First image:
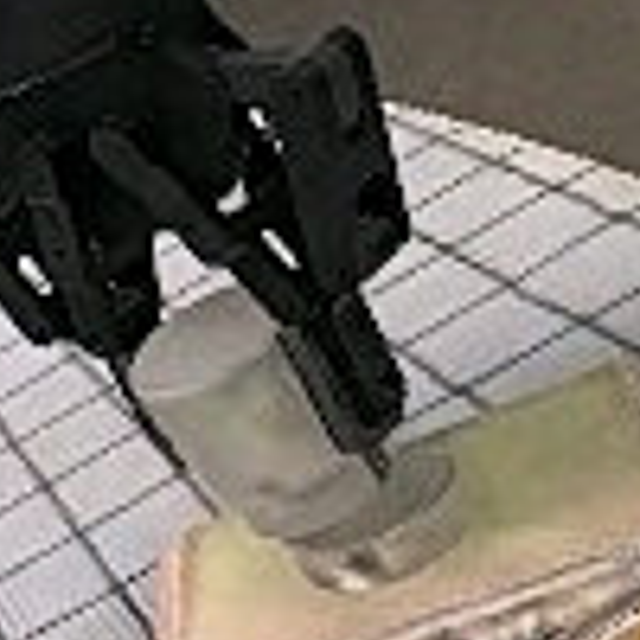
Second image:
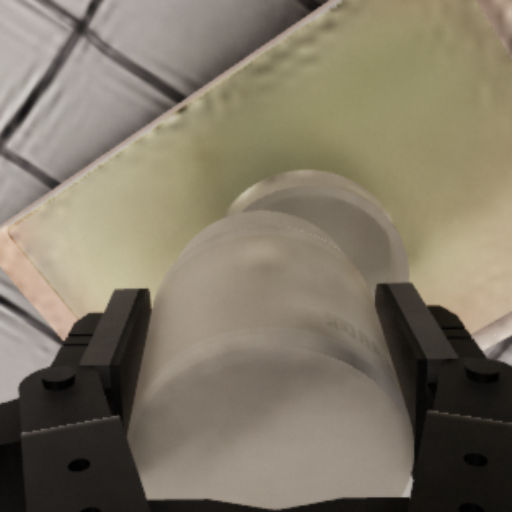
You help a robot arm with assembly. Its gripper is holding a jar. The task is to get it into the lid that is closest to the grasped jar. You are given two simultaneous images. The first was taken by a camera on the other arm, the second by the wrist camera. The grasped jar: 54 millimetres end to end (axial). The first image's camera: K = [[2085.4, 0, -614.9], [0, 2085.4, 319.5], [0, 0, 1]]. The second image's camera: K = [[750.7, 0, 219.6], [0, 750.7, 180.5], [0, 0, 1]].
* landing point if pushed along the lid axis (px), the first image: (327, 502)
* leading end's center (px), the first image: (317, 485)
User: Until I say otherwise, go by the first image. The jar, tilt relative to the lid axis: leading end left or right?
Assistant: right
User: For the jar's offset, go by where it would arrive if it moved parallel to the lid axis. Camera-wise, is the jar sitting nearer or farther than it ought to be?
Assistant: farther
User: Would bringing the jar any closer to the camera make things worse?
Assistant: No
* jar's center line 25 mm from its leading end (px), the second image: (264, 359)
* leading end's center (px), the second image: (261, 293)
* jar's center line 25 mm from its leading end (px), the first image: (266, 415)
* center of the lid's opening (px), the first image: (365, 498)
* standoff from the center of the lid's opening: 5.6 mm
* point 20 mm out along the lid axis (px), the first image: (327, 438)
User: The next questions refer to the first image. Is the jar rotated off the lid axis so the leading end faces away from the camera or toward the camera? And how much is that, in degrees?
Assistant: away, 3 degrees
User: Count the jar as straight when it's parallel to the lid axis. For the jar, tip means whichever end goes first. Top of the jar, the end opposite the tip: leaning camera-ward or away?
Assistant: Camera-ward
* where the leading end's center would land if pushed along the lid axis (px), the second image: (260, 283)
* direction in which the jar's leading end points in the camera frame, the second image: [0.02, -0.38, 0.92]
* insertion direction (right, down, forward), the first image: [0.57, 0.80, 0.17]
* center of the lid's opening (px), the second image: (308, 280)
